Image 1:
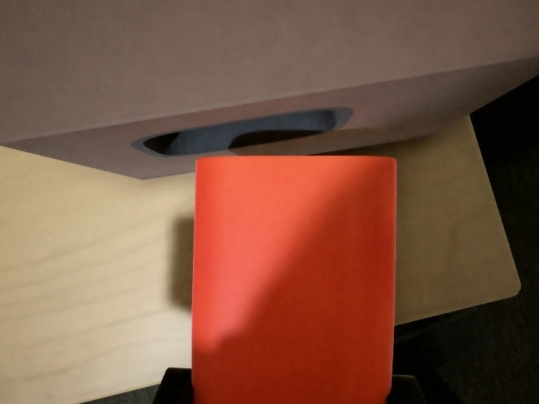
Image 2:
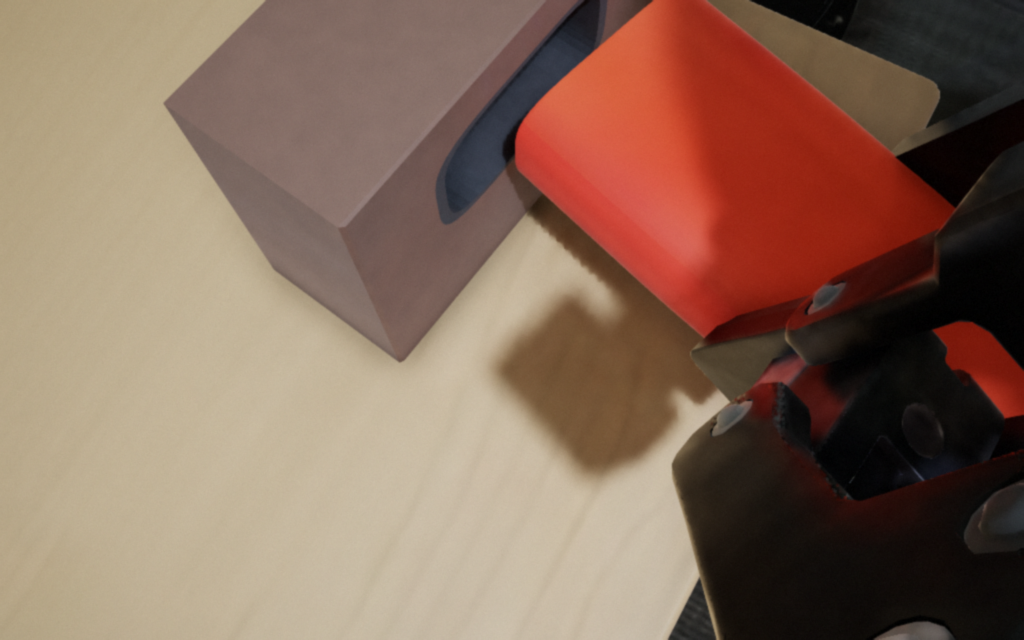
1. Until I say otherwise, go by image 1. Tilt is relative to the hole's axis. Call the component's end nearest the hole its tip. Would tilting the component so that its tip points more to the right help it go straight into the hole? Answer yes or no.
no
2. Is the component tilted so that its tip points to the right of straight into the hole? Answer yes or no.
yes
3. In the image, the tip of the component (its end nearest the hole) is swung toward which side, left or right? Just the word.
right
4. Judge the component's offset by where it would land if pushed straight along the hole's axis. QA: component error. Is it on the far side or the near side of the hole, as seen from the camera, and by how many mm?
Near side, 3.7 mm
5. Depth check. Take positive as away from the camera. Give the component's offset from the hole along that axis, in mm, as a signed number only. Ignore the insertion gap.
-3.7
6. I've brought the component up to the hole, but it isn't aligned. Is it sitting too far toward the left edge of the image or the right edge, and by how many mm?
The right edge, 10.0 mm
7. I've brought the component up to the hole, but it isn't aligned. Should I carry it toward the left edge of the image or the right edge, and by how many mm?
The left edge, 10.0 mm
